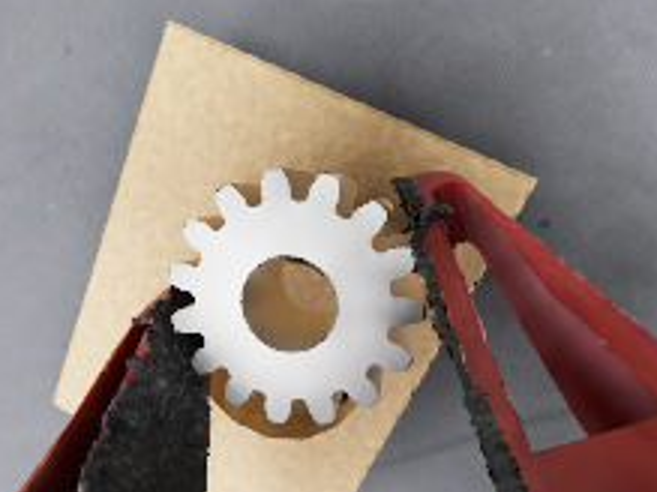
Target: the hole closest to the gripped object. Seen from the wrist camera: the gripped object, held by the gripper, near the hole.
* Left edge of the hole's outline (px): (192, 346)
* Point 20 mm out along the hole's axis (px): (246, 383)
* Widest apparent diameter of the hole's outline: 187 px
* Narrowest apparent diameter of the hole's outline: 170 px

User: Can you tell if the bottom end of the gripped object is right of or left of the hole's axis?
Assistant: Right
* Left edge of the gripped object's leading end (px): (223, 273)

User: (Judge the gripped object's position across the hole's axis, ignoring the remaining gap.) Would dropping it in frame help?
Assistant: Yes
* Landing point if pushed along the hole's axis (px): (325, 272)
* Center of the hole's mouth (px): (277, 353)

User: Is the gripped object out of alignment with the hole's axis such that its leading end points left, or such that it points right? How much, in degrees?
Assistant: 2° left
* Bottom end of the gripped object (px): (317, 276)
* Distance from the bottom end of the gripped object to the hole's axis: 24 mm
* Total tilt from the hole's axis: 3°
